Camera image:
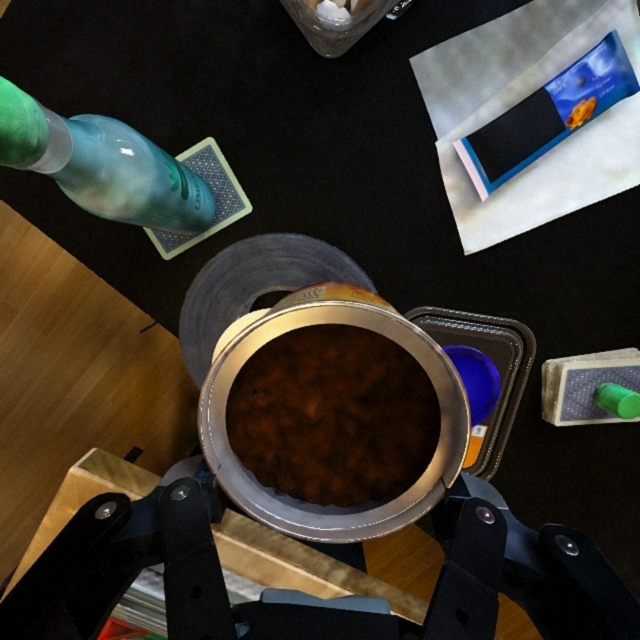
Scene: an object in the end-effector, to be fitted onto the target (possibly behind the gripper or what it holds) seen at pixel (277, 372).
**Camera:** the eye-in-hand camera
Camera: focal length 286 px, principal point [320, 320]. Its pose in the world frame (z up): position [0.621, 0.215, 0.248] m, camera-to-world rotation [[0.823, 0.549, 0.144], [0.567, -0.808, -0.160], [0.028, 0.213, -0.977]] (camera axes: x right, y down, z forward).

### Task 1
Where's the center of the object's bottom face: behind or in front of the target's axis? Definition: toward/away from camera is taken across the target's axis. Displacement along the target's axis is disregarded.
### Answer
In front
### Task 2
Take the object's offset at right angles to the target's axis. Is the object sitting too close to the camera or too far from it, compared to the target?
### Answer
Too close
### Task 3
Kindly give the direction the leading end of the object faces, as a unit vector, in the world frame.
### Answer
[0.05, 0.06, -1.00]
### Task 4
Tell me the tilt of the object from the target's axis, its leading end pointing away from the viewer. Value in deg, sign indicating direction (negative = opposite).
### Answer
-1
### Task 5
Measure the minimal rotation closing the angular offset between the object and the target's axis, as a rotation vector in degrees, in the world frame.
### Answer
[-3, 3, 0]
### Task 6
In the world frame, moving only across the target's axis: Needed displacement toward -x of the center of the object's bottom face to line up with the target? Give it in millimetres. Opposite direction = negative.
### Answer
20.0
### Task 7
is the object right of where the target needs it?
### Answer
yes
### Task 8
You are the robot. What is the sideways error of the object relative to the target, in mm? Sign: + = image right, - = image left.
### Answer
+29.0 mm
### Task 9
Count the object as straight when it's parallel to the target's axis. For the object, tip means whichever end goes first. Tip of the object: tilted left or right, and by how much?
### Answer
Right by 4°
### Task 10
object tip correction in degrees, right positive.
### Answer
-4
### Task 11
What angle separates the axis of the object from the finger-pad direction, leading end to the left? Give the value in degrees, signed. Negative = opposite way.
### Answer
1
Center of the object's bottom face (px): [332, 362]
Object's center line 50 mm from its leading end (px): [331, 415]
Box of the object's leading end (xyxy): [252, 282, 414, 433]
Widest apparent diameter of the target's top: 131 px
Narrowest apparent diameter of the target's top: 122 px
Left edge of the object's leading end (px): [252, 355]
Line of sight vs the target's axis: 24°
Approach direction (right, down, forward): [-0.03, -0.21, 0.98]
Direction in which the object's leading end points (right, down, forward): [0.05, -0.23, 0.97]
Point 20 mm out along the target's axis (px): [272, 388]
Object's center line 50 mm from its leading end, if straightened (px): [342, 413]
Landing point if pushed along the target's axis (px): [331, 358]
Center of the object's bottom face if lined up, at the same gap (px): [275, 377]
